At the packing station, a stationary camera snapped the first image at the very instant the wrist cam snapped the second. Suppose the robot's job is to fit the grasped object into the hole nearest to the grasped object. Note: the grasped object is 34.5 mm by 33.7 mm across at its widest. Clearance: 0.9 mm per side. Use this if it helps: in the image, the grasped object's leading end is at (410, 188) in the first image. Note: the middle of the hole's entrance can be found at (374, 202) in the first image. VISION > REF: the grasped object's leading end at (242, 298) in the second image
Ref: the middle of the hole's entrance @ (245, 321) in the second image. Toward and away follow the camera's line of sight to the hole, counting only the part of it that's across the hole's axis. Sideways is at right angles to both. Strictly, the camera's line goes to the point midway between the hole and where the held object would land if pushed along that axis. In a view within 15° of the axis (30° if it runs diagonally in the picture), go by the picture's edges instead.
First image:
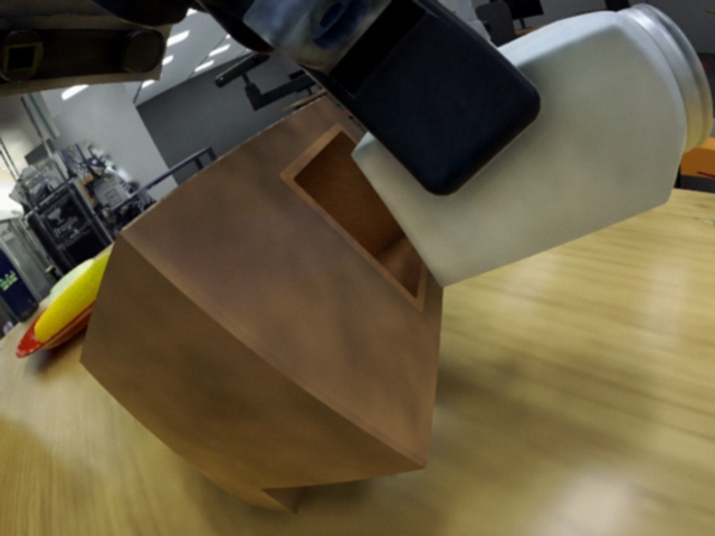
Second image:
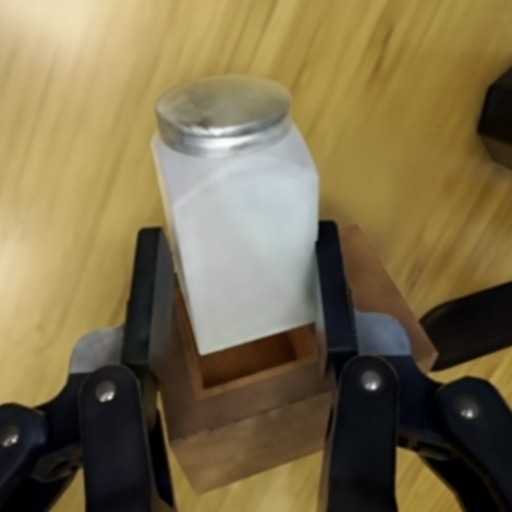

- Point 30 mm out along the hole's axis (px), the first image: (476, 124)
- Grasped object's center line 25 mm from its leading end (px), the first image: (511, 141)
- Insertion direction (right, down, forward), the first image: [-0.68, 0.48, 0.55]
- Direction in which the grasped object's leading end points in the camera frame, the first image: [-0.79, 0.33, 0.52]
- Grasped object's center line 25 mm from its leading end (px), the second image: (236, 235)
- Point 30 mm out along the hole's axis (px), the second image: (238, 264)
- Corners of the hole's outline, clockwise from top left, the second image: (178, 292), (280, 264), (319, 353), (202, 390)
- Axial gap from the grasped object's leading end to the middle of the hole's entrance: 9.2 mm
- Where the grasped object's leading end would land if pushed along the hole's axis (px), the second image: (244, 314)
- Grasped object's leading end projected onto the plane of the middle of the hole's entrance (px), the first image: (381, 211)

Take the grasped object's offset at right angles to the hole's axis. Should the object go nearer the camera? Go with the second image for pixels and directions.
Yes

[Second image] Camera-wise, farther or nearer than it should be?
Farther

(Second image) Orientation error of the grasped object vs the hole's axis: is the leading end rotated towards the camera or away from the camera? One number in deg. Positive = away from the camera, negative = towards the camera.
-11

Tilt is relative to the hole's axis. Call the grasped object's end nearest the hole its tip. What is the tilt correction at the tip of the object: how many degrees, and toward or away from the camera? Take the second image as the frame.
11° away from the camera

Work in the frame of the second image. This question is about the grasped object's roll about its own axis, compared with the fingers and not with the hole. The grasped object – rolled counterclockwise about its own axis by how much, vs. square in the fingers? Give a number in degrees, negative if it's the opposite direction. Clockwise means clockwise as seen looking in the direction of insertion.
17

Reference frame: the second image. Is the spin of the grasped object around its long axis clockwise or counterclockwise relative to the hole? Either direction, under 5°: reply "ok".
ok

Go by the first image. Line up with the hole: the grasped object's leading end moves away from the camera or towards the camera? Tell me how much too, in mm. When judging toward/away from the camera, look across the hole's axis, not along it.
0.1 mm towards
